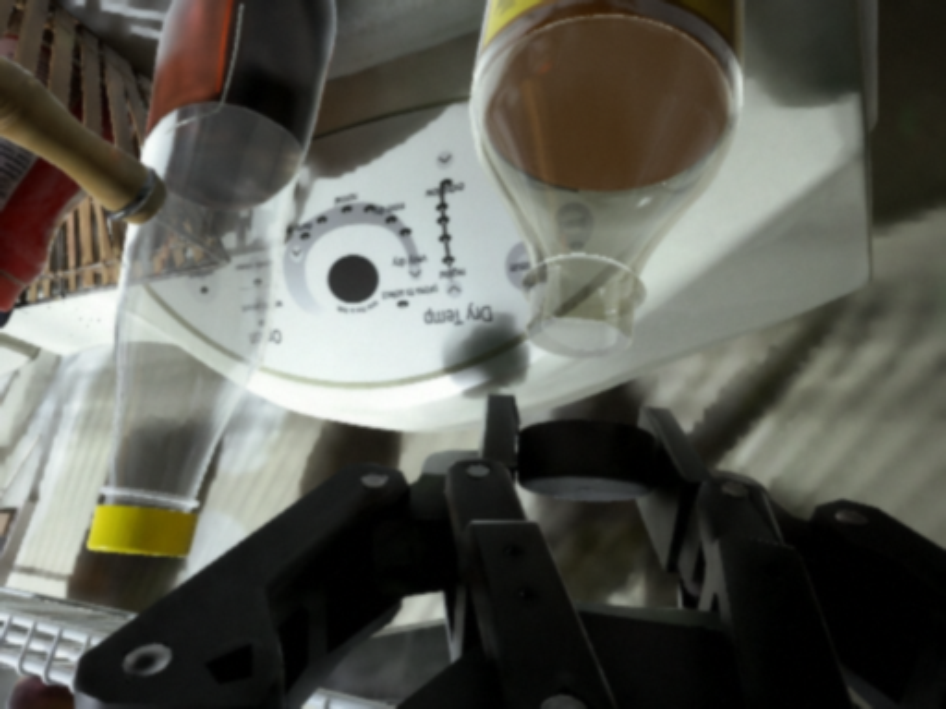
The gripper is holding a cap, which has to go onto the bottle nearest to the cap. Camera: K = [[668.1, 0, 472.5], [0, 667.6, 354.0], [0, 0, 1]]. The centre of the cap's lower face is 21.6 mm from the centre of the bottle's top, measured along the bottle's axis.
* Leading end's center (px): (585, 437)
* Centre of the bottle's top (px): (577, 339)
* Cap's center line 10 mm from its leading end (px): (584, 482)
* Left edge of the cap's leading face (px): (517, 434)
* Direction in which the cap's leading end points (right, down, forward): [0.08, -0.93, 0.36]
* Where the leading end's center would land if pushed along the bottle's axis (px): (593, 349)
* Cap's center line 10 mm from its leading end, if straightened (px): (581, 481)
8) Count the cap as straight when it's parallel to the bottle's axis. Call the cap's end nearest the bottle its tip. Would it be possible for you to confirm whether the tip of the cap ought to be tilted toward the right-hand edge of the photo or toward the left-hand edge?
It ought to be tilted toward the right-hand edge.
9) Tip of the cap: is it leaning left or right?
Left.
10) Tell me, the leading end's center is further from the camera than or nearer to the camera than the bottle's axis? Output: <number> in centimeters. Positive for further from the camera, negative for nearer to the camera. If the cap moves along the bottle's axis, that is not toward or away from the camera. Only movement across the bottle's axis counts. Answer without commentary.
0.46
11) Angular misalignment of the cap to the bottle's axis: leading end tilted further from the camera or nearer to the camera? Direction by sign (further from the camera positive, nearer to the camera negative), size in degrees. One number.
-1
